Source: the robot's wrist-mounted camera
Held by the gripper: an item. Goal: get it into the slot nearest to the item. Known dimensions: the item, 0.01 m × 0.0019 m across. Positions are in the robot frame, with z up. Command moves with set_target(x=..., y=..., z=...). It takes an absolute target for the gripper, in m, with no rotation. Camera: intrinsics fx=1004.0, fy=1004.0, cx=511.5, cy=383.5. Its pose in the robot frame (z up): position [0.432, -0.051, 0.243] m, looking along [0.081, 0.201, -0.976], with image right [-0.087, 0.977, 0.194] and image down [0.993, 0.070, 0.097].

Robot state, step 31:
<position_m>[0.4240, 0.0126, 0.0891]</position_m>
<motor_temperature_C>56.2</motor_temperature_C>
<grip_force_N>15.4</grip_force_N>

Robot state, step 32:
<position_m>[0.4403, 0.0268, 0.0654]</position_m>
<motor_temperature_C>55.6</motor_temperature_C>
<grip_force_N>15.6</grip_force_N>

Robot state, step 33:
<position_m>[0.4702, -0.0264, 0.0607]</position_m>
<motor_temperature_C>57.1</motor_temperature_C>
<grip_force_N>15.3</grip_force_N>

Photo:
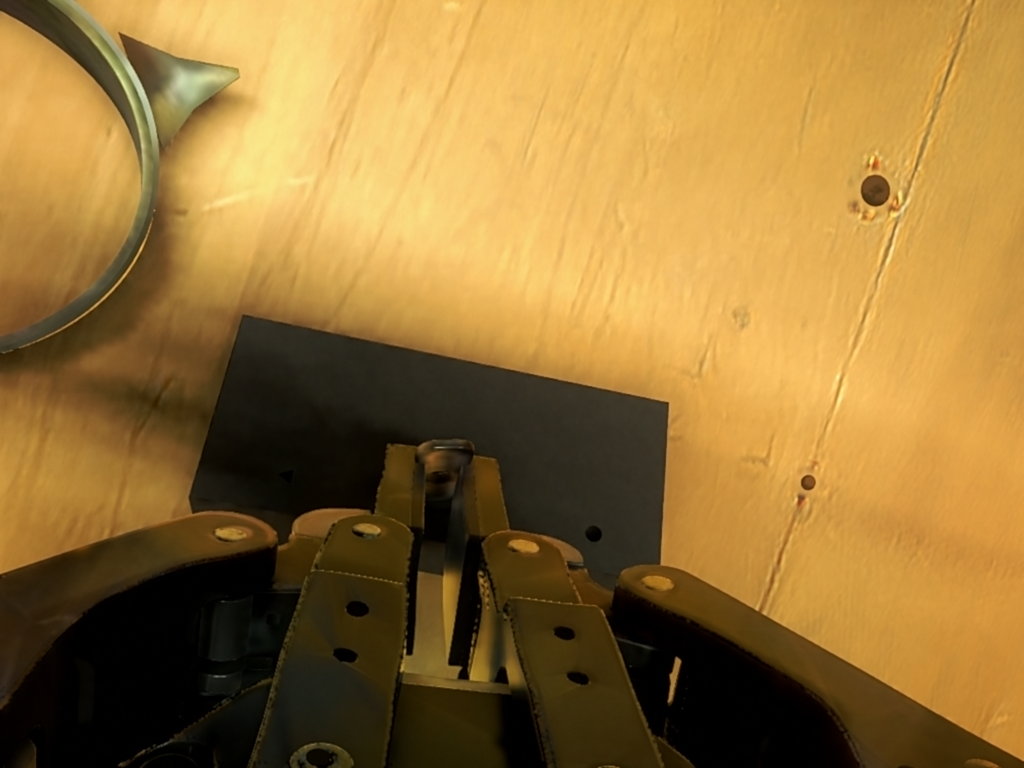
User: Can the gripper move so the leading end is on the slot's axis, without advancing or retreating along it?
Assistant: set_target(x=0.4708, y=-0.0238, z=0.0611)
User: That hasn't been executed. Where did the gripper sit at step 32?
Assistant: [0.4403, 0.0268, 0.0654]
